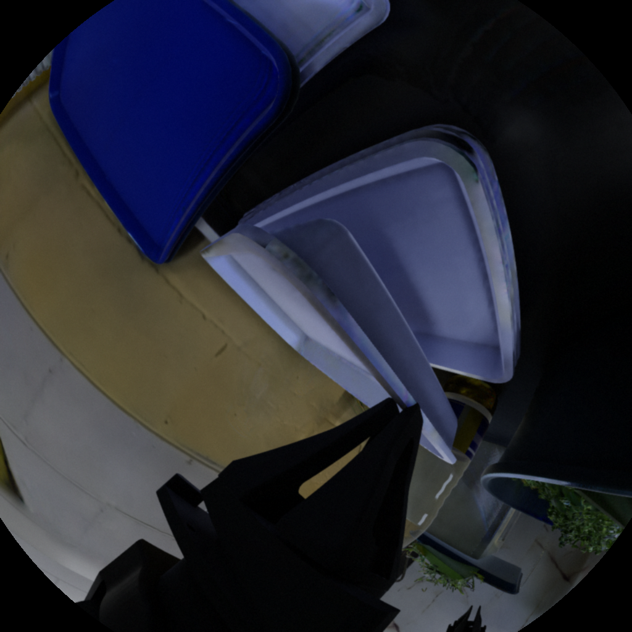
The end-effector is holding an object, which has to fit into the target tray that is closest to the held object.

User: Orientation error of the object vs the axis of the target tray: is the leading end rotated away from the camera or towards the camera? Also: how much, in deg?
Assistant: towards, 8°

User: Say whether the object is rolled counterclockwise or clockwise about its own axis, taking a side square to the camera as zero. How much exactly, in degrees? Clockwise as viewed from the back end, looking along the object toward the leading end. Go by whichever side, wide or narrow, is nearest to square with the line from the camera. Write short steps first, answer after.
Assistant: Across its leading end, its midline runs from (248, 238) to (362, 367)
Square to the camera, that would run from (246, 249) to (384, 376)
So it's rolled about 29° clockwise
Answer: clockwise, 29°

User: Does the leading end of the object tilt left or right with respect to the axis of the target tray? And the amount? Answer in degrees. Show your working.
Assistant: Leading end at (315, 313)
30 mm back along its center line: (293, 336)
If it were straight, that would be at (295, 337)
The difference has a component of 1.7 px left
At about 1.08 px/mm, that's 1.7 / 1.08 = 1.6 mm
Its back end leans asin(1.6 / 30) = 3° that way, so its leading end points right
Answer: right, 3°

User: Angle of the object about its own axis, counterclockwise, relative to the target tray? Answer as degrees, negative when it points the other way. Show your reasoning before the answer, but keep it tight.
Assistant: Across its leading end, its midline runs from (248, 238) to (362, 367)
Matched to the target tray, that would run from (249, 237) to (361, 366)
So it's rolled about 1° counterclockwise
Answer: 1

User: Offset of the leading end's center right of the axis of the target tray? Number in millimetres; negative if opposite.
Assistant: -14.9

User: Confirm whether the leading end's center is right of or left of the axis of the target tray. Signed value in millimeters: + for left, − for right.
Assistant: 14.9
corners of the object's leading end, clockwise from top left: (225, 245), (339, 213), (460, 422), (309, 335)
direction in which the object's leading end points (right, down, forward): [0.66, -0.72, 0.19]
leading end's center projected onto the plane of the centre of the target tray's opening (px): (339, 283)
